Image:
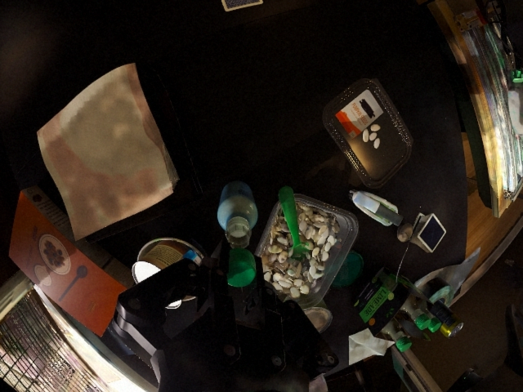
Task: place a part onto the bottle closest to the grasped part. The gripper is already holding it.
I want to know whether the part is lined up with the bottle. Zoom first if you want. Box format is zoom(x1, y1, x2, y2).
zoom(180, 210, 280, 310)
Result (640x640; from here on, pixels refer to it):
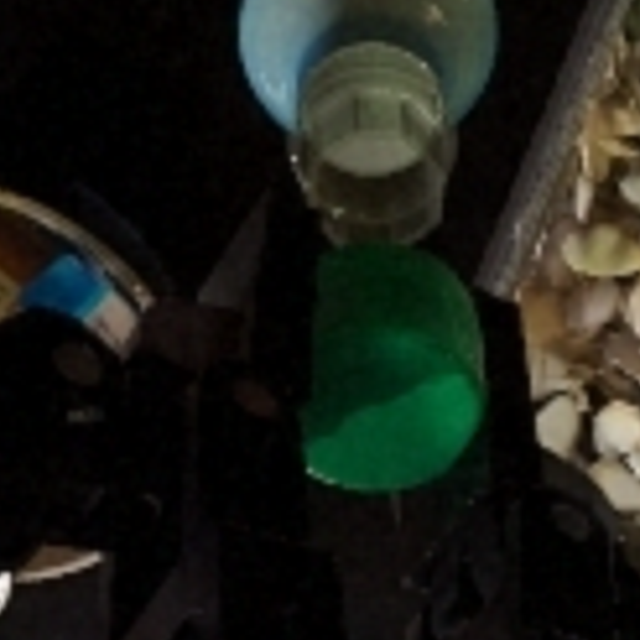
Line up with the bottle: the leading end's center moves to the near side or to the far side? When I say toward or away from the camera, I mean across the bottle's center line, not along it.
Near side
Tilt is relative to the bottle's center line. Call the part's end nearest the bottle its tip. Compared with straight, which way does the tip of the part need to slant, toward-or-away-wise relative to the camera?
Away from the camera
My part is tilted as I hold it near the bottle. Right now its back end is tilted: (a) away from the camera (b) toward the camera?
a
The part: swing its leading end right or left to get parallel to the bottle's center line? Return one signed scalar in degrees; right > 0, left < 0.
0
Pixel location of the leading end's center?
(374,324)
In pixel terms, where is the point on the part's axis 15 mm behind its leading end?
(377,397)
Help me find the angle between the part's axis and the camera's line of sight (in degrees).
35 degrees
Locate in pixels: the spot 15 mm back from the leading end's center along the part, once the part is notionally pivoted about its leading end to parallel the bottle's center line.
(377,389)
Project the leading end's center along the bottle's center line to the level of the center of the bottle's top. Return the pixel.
(369,219)
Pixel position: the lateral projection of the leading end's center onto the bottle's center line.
(380,295)
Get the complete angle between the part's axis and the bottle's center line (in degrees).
5 degrees
